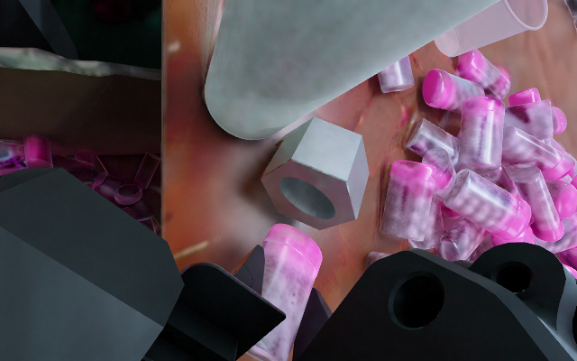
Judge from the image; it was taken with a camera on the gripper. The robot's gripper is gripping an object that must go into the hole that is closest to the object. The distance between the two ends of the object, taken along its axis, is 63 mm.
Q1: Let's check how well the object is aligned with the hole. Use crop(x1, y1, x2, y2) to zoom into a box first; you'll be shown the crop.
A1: crop(220, 101, 480, 361)
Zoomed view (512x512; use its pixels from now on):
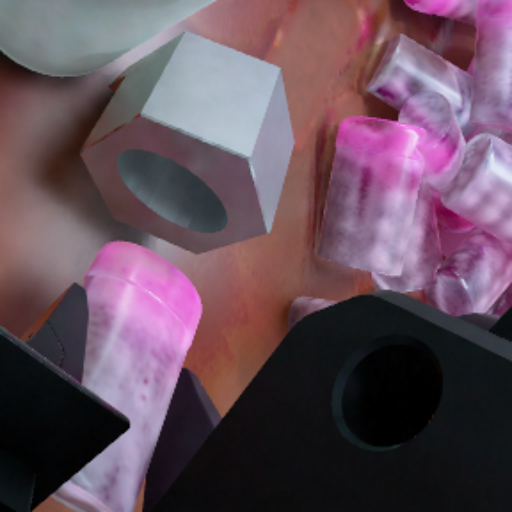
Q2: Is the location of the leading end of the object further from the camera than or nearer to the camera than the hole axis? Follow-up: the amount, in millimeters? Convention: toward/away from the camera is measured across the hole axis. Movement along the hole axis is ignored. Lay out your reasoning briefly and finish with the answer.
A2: Leading end at [154, 272], hole at [172, 193]
Gap along the axis ≈ 19.3 mm
Pushed straight in, it lands at [175, 223]
Its miss has a component of 26.3 px further from the camera
Scale that way ≈ 1.84 px/mm
Offset = 26.3 / 1.84 = 14.3 mm
=> 14.3 mm further
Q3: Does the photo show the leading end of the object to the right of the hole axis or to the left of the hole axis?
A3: right
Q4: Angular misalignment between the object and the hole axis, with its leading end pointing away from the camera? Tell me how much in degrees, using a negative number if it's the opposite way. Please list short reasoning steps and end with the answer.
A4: Leading end at [154, 272]
50 mm back along its center line: [87, 435]
If it were straight, that would be at [86, 439]
The difference has a component of 3.2 px nearer to the camera
At about 0.97 px/mm, that's 3.2 / 0.97 = 3.3 mm
Its rear end leans asin(3.3 / 50) = 4° that way, so its leading end points further from the camera
=> 4
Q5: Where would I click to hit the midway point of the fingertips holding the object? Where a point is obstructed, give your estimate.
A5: [119, 339]
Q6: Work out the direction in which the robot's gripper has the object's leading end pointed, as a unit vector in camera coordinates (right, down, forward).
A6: [0.35, -0.65, 0.67]
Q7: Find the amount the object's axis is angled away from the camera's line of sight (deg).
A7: 58
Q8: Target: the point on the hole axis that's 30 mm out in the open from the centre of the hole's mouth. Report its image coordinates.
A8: [136, 274]
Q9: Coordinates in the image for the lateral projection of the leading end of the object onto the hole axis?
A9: [150, 243]
